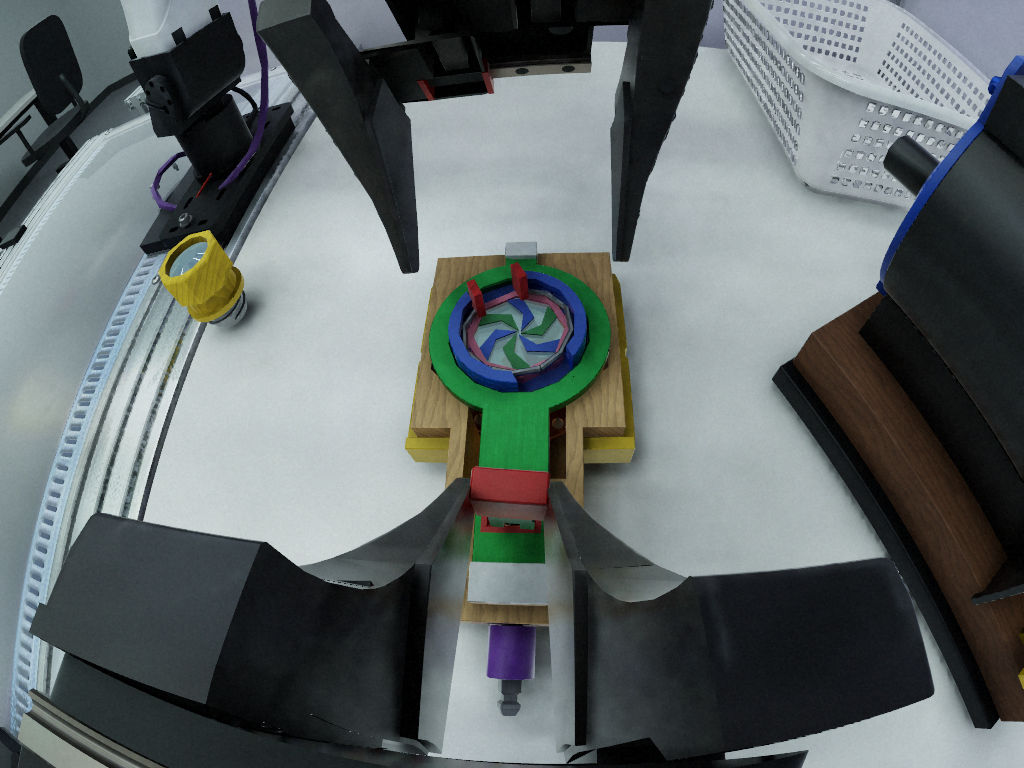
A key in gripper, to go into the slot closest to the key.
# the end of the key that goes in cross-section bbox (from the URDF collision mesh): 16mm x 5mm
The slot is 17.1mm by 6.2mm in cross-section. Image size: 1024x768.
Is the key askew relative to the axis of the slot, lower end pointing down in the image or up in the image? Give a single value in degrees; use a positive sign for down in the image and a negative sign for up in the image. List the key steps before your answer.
Lower end at [512, 523]
50 mm back along its center line: [509, 487]
If it were straight, that would be at [496, 482]
The difference has a component of 5.0 px down in the image
At about 3.41 px/mm, that's 5.0 / 3.41 = 1.5 mm
Its rear end leans asin(1.5 / 50) = 2° that way, so its lower end points up in the image
Final answer: -2
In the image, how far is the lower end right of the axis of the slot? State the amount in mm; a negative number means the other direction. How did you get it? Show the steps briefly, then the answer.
Lower end at [512, 523], slot at [511, 517]
Gap along the axis ≈ 2.6 mm
Pushed straight in, it lands at [513, 525]
Its miss has a component of 2.3 px right
Scale that way ≈ 2.64 px/mm
Offset = 2.3 / 2.64 = 0.9 mm
Final answer: 0.9
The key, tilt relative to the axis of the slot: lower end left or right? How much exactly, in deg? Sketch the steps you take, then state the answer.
Lower end at [512, 523]
50 mm back along its center line: [509, 487]
If it were straight, that would be at [496, 482]
The difference has a component of 13.7 px right
At about 3.59 px/mm, that's 13.7 / 3.59 = 3.8 mm
Its rear end leans asin(3.8 / 50) = 4° that way, so its lower end points left
Final answer: Left, 4 deg
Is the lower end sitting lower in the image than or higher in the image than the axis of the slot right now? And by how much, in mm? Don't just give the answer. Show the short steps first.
Lower end at [512, 523], slot at [511, 517]
Gap along the axis ≈ 2.6 mm
Pushed straight in, it lands at [513, 525]
Its miss has a component of 7.6 px down in the image
Scale that way ≈ 2.54 px/mm
Offset = 7.6 / 2.54 = 3.0 mm
Final answer: Lower, 3.0 mm
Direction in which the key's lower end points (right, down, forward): [0.02, 0.47, 0.88]
